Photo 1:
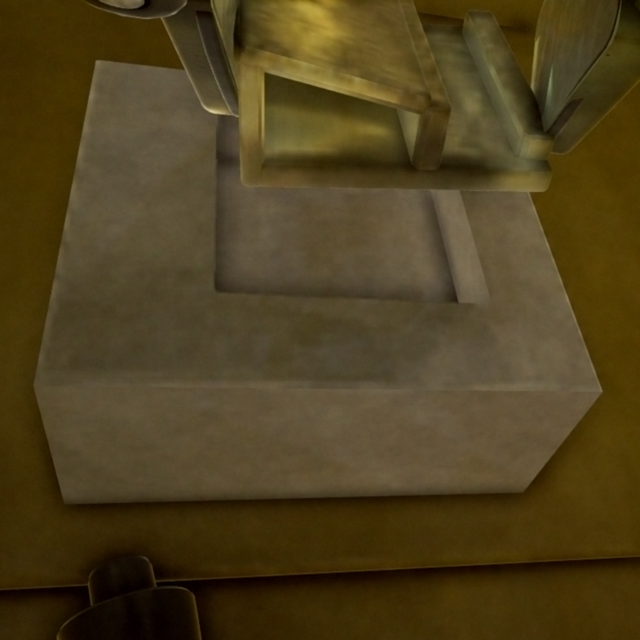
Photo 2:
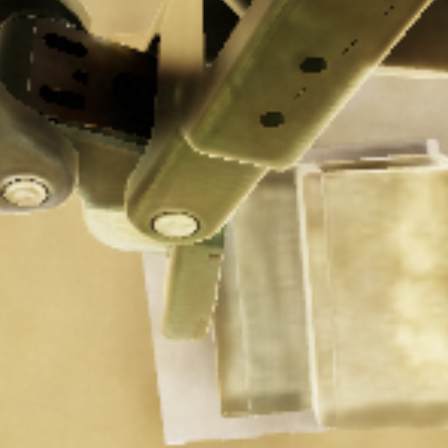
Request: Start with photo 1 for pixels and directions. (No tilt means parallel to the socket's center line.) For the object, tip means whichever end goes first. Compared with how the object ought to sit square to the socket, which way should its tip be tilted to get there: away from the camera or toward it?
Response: Away from the camera
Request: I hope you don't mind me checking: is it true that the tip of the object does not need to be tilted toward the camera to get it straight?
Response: Yes
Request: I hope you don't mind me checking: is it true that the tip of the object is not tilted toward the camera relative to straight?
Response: No
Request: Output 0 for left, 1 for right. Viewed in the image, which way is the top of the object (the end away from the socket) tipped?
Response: 0
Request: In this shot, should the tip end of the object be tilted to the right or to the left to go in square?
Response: It should be tilted to the left.
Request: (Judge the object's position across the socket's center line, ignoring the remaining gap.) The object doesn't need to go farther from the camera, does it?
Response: No, it doesn't.
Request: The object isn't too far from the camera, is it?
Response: Yes, it is.
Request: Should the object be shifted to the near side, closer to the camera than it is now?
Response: Yes
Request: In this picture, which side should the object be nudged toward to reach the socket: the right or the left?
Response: It should be nudged toward the left.
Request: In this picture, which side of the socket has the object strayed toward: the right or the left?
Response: It has strayed toward the right.
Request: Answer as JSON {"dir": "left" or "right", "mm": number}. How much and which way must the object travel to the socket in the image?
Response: {"dir": "left", "mm": 1.9}
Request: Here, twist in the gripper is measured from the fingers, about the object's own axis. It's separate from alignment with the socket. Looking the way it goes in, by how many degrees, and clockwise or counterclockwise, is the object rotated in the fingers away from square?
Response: It's rotated 10° counterclockwise away from square.
